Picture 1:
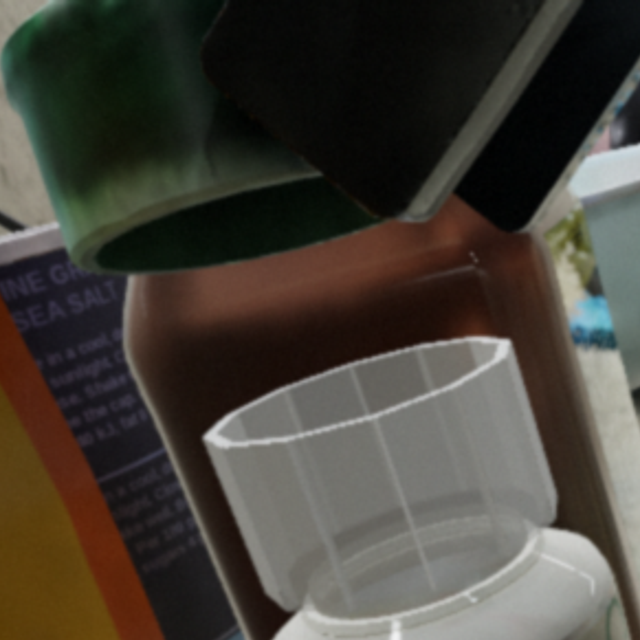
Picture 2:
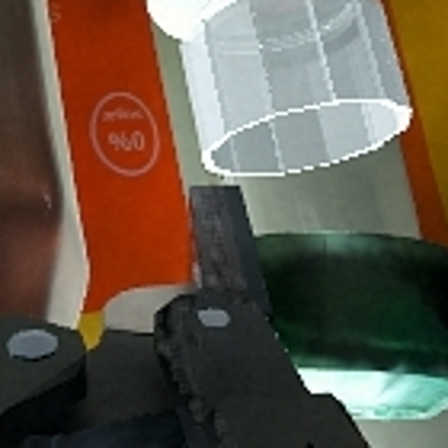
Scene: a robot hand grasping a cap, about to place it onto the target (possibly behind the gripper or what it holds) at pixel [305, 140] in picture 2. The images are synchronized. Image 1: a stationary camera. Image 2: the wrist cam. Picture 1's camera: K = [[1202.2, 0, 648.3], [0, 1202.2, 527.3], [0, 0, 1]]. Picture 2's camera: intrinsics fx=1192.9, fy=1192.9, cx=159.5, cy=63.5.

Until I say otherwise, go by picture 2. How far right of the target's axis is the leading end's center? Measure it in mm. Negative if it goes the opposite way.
+0.1
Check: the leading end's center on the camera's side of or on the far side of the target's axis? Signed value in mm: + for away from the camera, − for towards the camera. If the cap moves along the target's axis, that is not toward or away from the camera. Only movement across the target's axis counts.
+2.7
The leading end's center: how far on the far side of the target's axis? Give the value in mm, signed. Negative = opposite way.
+2.7
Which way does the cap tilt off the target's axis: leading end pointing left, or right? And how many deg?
right, 13°
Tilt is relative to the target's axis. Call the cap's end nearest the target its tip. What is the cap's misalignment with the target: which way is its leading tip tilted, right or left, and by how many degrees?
Right, 13 degrees
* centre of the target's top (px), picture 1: (361, 387)
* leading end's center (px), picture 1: (276, 225)
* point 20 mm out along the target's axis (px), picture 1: (295, 200)
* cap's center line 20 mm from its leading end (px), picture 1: (213, 26)
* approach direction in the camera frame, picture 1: [0.25, 0.90, 0.35]
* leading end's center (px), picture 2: (334, 256)
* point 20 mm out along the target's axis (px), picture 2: (335, 264)
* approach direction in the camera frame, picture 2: [-0.18, -0.91, 0.37]
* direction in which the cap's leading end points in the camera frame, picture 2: [0.04, -0.94, 0.33]
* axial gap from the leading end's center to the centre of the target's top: 18.2 mm
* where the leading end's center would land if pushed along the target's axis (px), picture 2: (307, 145)
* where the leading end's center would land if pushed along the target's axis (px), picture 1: (337, 394)
